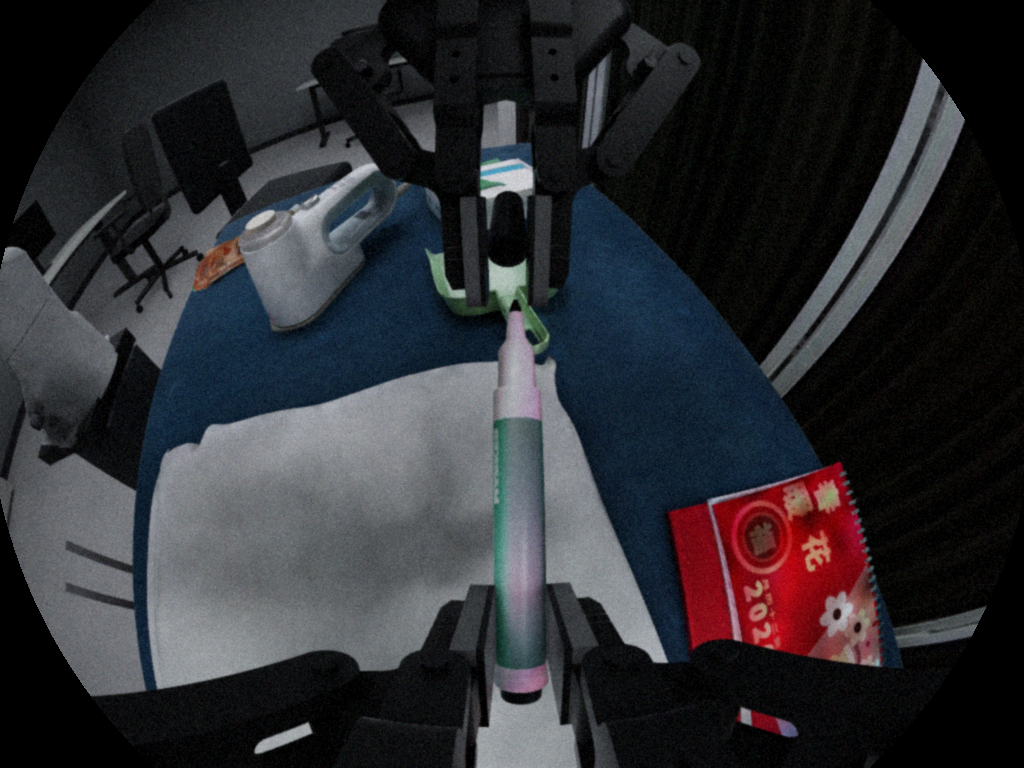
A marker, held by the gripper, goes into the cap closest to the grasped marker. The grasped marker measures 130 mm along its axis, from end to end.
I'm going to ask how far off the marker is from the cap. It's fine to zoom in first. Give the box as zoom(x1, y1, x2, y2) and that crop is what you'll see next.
zoom(400, 210, 600, 410)
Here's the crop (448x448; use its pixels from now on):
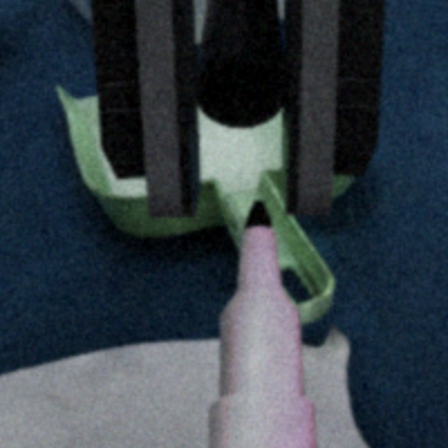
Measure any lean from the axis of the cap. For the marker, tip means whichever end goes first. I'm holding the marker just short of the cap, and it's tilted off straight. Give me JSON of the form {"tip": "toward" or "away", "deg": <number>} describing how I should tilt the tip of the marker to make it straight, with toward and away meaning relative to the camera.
{"tip": "away", "deg": 14}
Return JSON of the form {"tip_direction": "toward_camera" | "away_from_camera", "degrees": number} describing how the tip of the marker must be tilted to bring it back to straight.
{"tip_direction": "away_from_camera", "degrees": 14}
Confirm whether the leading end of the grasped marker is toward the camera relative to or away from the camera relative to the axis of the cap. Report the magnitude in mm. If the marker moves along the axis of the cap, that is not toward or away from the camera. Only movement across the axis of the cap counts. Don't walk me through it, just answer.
away, 6 mm
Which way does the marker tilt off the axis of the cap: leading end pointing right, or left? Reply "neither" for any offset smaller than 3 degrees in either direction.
neither
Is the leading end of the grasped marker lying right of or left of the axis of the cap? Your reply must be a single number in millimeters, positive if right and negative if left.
+3
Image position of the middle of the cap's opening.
(240, 92)
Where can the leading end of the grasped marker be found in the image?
(258, 202)
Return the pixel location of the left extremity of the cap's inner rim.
(204, 93)
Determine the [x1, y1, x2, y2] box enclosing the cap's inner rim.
[204, 62, 276, 121]
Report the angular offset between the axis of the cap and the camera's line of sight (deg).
34 degrees
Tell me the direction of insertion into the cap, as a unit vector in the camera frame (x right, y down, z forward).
[0.00, -0.82, 0.58]
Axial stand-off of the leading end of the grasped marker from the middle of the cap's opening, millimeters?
22 mm
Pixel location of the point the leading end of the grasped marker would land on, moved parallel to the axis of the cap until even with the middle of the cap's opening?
(257, 119)
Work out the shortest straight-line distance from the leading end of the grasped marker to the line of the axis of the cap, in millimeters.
6 mm
